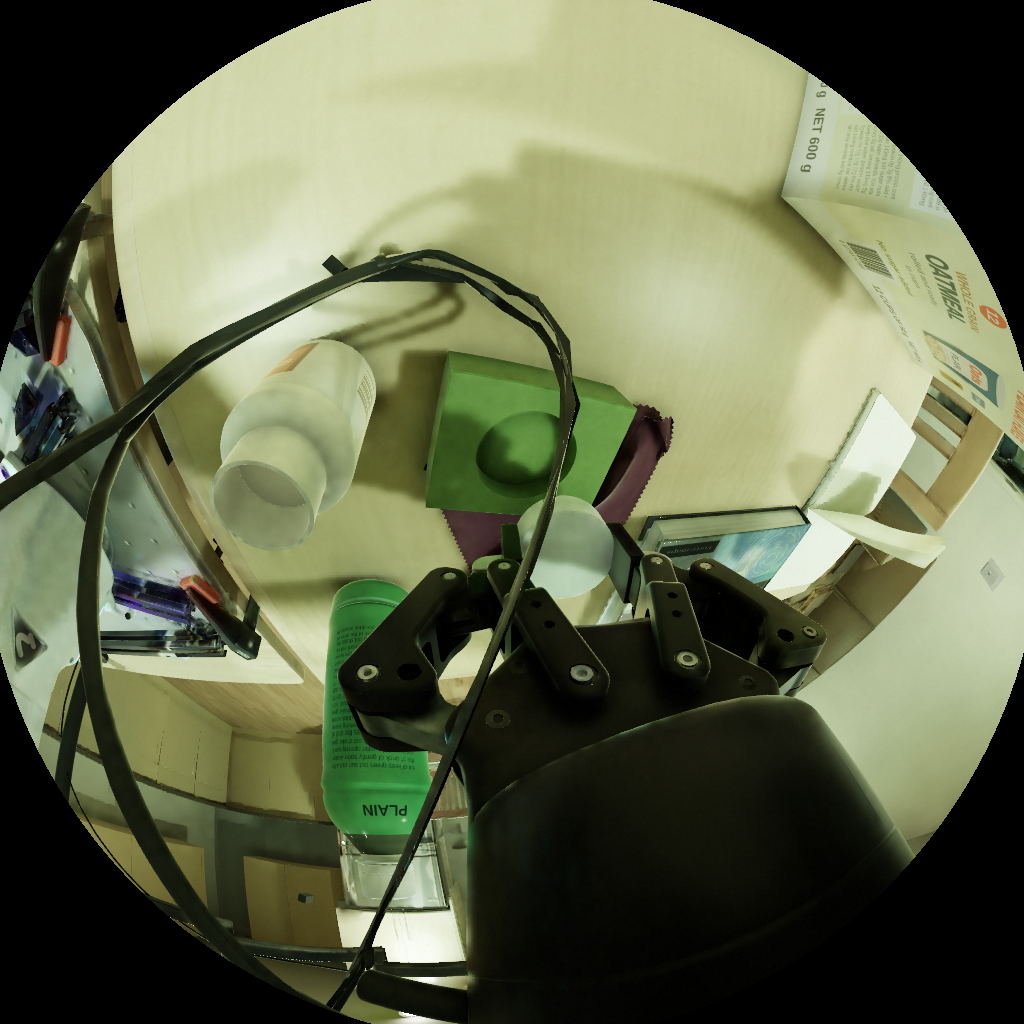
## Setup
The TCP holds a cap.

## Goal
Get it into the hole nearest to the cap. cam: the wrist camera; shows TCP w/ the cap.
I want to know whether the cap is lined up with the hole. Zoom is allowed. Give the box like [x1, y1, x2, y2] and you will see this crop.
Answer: [400, 330, 640, 570]
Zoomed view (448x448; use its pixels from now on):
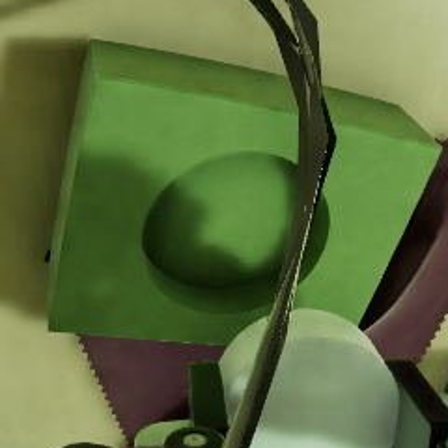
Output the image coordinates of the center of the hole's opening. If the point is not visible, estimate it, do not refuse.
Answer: (237, 238)
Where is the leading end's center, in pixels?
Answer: (298, 390)
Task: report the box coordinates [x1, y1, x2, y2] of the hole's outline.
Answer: [141, 151, 329, 313]
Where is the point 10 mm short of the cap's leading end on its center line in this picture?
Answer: (305, 408)
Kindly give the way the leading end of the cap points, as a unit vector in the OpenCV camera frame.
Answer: [-0.04, -0.37, 0.93]
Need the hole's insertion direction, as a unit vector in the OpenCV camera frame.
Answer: [-0.19, -0.66, 0.73]
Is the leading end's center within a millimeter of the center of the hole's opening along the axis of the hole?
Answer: no
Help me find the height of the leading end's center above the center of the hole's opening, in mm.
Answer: 24 mm
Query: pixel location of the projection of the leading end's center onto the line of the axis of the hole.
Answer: (262, 298)
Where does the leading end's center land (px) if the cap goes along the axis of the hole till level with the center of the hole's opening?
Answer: (274, 329)
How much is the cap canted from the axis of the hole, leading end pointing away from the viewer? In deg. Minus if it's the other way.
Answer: 22
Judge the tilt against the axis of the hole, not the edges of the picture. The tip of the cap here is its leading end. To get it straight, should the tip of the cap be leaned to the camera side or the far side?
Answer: Lean it 22° to the camera side.
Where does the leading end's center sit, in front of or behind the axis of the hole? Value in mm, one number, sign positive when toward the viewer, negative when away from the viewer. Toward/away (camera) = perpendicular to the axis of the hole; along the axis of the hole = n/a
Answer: -34
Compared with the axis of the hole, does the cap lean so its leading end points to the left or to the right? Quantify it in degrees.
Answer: right, 1°
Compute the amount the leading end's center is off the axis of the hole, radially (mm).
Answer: 34 mm
